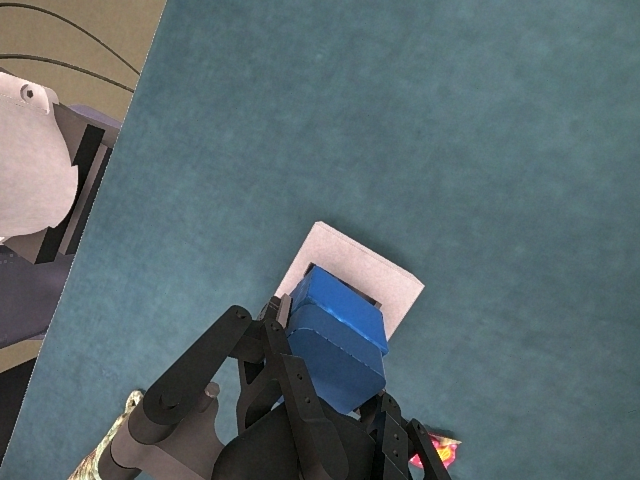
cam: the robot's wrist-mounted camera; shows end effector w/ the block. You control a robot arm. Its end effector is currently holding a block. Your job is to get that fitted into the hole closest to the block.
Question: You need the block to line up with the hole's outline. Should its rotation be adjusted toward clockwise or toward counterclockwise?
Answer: It should be adjusted toward counterclockwise.

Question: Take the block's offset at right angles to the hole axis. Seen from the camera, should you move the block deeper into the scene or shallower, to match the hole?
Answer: Deeper

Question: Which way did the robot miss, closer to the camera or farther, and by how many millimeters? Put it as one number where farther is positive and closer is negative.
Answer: -8 mm

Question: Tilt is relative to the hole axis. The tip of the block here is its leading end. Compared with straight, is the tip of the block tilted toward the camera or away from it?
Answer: The tip is tilted 16° toward the camera.

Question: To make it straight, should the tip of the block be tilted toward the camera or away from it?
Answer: The tip should be tilted 16° away from the camera.

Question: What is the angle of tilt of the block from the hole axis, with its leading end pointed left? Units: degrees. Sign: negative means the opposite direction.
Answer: 6

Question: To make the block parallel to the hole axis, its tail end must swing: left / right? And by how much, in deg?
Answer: Left, 6 degrees

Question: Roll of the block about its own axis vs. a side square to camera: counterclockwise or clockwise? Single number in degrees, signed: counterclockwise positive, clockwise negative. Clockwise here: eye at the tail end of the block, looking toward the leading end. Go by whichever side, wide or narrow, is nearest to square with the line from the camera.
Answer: -31

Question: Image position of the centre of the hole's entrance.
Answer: (325, 316)

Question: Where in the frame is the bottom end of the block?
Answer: (323, 314)

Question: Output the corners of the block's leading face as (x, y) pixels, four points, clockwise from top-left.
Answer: (315, 264), (382, 312), (330, 356), (269, 316)

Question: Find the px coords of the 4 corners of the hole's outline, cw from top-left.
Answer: (310, 261), (382, 304), (340, 369), (272, 327)

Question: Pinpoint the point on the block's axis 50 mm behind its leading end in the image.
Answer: (316, 371)

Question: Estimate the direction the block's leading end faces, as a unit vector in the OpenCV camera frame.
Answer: [0.10, -0.38, 0.92]

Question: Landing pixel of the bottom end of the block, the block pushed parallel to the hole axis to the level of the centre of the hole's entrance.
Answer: (325, 306)
